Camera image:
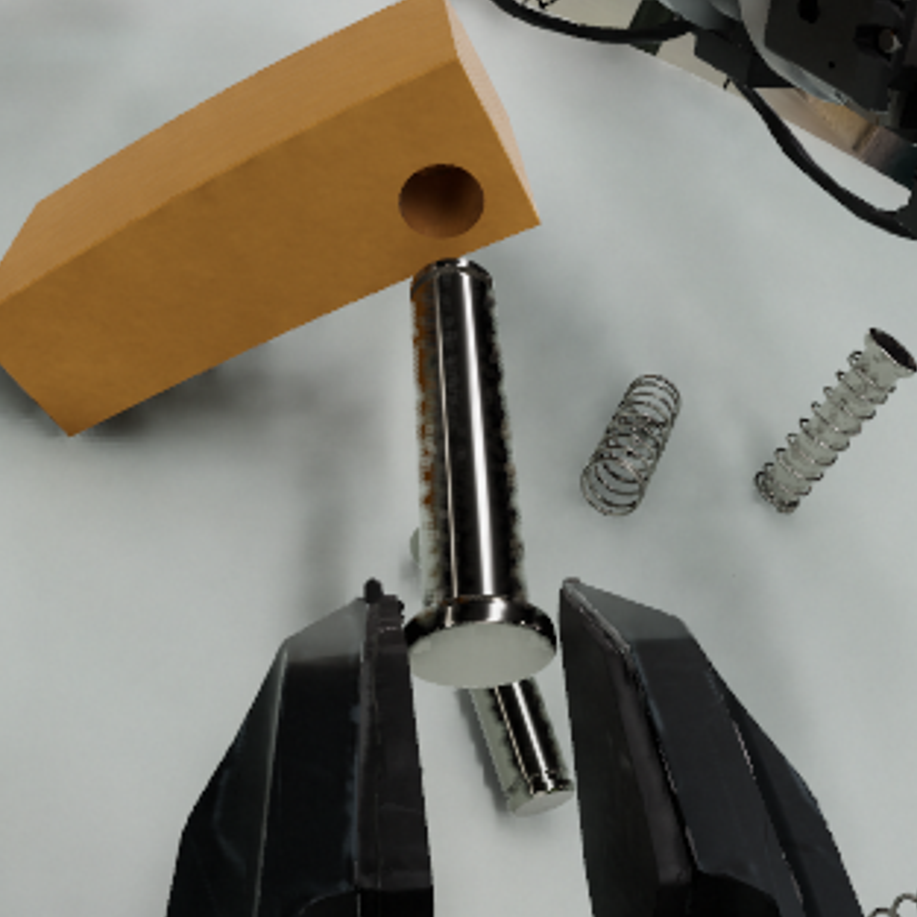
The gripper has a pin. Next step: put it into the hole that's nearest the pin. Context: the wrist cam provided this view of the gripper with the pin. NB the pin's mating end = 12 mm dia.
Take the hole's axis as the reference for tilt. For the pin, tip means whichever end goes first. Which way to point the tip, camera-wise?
Away from the camera.
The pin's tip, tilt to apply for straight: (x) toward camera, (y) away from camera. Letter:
y
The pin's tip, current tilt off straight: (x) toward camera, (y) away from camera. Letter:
x
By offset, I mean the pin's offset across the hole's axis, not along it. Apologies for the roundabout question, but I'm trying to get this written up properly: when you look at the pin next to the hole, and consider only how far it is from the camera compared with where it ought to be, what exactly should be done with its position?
Move it closer to the camera
